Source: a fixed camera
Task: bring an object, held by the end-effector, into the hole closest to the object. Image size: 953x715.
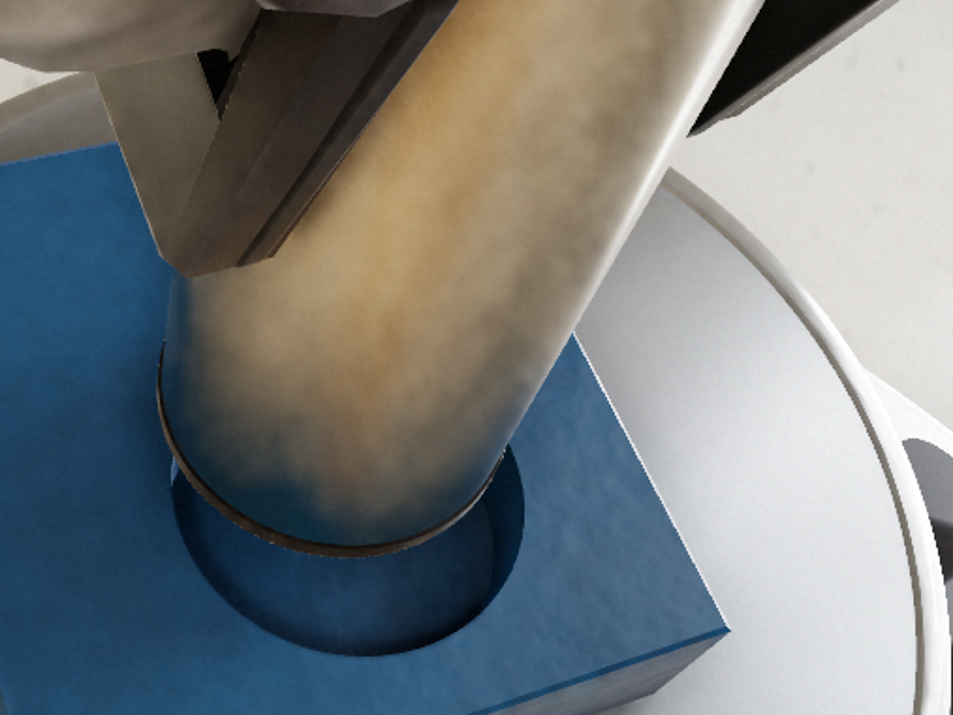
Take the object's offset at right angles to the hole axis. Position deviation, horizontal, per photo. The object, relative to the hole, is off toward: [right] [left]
Left
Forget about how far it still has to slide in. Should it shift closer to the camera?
Yes
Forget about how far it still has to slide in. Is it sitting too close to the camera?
No
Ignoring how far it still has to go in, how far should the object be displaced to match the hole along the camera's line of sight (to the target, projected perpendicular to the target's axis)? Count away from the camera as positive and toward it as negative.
-3.3 mm
